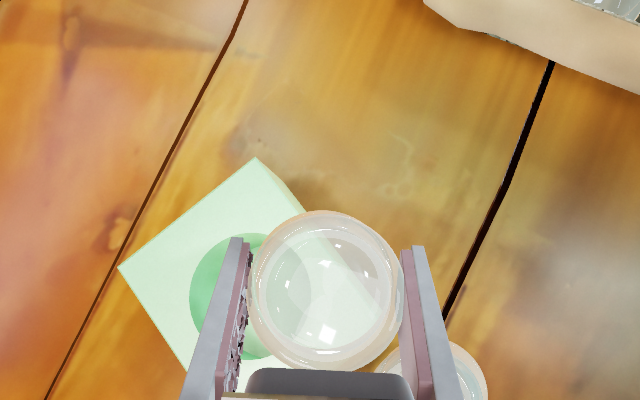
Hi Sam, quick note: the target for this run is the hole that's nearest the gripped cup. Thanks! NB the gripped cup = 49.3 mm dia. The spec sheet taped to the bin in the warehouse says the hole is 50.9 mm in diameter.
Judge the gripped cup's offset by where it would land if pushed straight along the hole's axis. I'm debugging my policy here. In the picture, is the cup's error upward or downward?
Upward
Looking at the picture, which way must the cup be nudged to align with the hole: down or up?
Down
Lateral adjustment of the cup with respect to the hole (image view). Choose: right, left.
Left
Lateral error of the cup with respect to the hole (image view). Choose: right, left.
Right
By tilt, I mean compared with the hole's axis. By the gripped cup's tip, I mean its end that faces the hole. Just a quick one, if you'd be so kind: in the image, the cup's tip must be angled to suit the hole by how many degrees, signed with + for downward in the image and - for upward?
+7.7°
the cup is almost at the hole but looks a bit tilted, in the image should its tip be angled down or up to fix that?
its tip should be angled down.
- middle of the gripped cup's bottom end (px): (322, 281)
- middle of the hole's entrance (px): (249, 295)
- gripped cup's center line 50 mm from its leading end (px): (325, 290)
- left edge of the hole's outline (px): (188, 296)
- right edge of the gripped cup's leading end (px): (393, 279)
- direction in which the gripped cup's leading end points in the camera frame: [-0.01, 0.06, 1.00]
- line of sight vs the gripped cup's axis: 3.1 degrees
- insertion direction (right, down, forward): [0.19, 0.19, 0.96]
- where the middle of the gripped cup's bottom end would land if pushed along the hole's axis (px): (339, 288)
